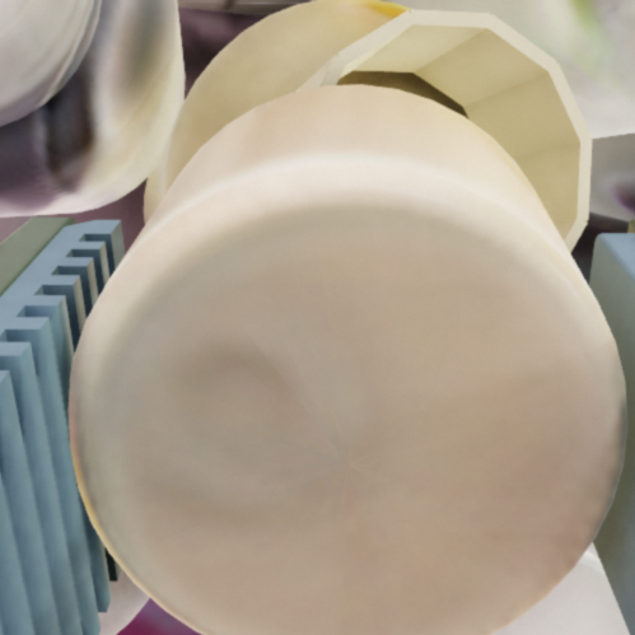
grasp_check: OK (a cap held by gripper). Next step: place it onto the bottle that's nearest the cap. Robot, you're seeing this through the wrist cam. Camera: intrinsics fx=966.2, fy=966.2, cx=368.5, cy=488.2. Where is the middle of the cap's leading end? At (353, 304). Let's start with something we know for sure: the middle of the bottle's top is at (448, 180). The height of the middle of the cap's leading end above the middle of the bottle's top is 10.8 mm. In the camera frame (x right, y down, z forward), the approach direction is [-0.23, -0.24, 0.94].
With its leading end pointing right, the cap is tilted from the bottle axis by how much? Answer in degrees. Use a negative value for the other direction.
+12

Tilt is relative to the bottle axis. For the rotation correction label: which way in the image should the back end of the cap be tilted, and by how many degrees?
Right, 12°

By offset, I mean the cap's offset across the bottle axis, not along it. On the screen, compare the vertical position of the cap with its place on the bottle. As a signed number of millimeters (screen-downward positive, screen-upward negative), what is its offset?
+12.2 mm

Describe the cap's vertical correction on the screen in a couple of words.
Move it up

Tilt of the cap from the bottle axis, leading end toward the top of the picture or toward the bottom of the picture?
Up

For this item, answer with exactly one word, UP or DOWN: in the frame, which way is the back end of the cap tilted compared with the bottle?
DOWN

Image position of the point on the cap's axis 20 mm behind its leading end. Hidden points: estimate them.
(355, 389)

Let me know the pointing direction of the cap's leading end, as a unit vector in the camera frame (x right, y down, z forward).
[-0.02, -0.50, 0.86]

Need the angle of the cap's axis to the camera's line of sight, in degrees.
19

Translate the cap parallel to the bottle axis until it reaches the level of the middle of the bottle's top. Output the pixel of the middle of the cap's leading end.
(331, 297)

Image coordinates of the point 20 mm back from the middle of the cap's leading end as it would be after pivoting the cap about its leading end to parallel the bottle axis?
(409, 319)
